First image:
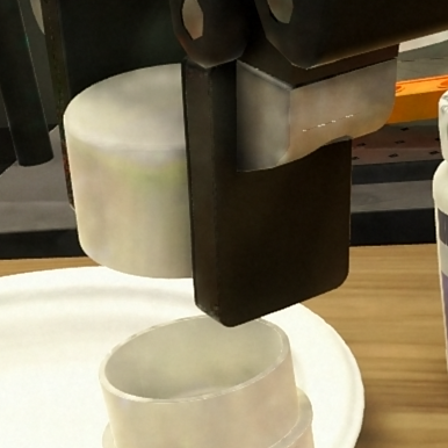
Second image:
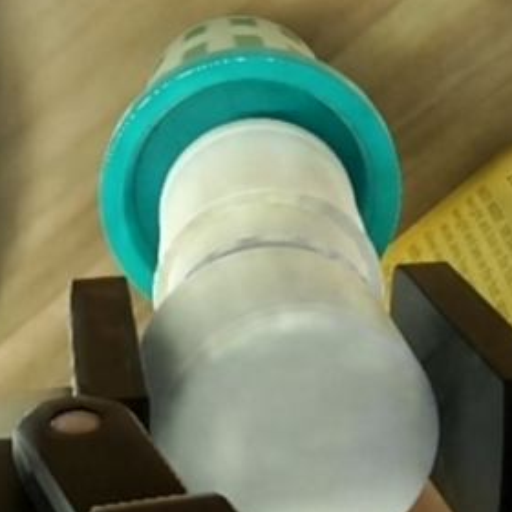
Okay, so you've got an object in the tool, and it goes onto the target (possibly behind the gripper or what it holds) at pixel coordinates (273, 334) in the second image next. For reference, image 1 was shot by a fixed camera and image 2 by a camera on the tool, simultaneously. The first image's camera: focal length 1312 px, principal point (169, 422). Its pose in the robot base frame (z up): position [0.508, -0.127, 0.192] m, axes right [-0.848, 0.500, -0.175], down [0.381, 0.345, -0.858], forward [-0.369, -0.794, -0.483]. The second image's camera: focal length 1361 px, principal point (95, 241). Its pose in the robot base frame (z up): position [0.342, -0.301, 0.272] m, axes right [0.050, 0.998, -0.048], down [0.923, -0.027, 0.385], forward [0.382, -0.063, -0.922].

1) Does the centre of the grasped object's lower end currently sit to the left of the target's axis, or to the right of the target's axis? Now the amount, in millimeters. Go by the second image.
1.7 mm left
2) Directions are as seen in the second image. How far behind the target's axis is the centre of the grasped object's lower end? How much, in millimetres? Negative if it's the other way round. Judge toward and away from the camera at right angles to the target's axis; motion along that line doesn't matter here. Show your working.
The second image: leading end at (265, 369), target at (273, 334)
The first image: leading end at (189, 227), target at (193, 354)
Let g be the gap along the axis, d the offset away from the second image's camera, and s the offset to the right in the second image
s ≈ -1.7 mm
In the second image it looks 4.2 mm out along the axis: 0.45 g + 0.89 d + 0.01 s = 4.2
In the first image it looks 18.6 mm out along the axis: 0.9 g - 0.25 d - 0.36 s = 18.6
Solving: g = 18.7 mm, d = -4.7 mm
So: -4.7
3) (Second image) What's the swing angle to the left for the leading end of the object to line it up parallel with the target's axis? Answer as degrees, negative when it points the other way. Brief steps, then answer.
Leading end at (265, 369)
20 mm back along its center line: (300, 449)
If it were straight, that would be at (277, 454)
The difference has a component of 22.9 px to the right
At about 9.11 px/mm, that's 22.9 / 9.11 = 2.5 mm
Its back end leans asin(2.5 / 20) = 7° that way, so its leading end points to the left
So: -7
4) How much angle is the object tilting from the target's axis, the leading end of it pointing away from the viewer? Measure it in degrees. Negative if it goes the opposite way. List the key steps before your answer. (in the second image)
Leading end at (265, 369)
20 mm back along its center line: (300, 449)
If it were straight, that would be at (277, 454)
The difference has a component of 1.6 px toward the viewer
At about 7.81 px/mm, that's 1.6 / 7.81 = 0.2 mm
Its back end leans asin(0.2 / 20) = 1° that way, so its leading end points away from the viewer
So: +1
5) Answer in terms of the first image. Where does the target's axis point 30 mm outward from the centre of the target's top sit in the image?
(157, 167)
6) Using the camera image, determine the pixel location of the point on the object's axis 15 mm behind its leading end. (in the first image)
(180, 132)
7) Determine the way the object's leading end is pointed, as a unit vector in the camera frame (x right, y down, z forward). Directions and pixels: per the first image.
[0.09, 0.82, 0.57]
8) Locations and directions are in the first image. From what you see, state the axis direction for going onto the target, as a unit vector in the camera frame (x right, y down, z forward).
[0.18, 0.86, 0.48]
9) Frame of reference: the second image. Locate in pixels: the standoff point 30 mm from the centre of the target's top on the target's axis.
(292, 448)
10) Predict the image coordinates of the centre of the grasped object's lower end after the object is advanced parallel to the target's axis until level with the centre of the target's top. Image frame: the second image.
(256, 305)
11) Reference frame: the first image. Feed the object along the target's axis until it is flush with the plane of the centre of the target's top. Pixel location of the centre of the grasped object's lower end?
(209, 339)
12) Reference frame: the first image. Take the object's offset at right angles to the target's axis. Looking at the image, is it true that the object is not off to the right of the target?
No
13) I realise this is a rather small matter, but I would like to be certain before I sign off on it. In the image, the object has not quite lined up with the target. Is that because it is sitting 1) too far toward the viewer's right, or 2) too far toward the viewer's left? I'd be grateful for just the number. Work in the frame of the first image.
1
